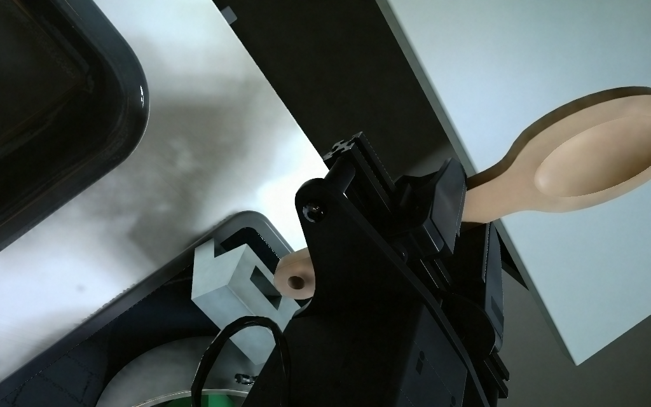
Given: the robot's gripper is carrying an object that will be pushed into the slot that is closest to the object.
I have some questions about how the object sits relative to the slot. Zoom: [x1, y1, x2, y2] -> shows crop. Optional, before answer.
[230, 250, 330, 350]
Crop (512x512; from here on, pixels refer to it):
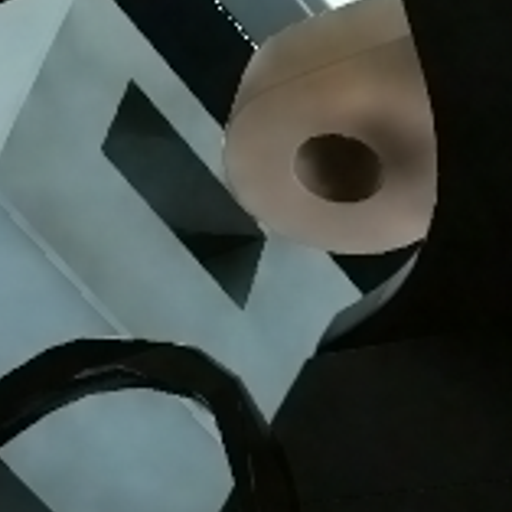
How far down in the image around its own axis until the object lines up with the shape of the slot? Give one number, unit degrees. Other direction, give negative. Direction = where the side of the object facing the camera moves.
0
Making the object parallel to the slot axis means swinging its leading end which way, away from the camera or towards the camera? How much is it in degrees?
0°
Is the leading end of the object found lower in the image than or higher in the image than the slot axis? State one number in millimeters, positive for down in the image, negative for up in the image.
0.5
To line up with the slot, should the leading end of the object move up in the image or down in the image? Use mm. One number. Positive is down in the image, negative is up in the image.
-0.5
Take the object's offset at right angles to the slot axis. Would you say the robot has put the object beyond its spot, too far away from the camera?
No
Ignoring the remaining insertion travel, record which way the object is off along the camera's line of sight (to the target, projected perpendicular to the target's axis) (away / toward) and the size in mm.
Toward, 2.1 mm
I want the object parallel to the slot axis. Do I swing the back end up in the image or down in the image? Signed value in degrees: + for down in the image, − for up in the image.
1
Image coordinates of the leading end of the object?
(254, 174)
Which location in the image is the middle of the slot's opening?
(187, 195)
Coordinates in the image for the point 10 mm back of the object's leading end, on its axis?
(350, 134)
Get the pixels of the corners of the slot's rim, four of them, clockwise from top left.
(130, 77), (267, 236), (243, 312), (100, 150)
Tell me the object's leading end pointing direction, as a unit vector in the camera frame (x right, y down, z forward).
[-0.83, 0.40, 0.39]
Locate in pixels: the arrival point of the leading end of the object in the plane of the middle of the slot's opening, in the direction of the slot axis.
(175, 206)
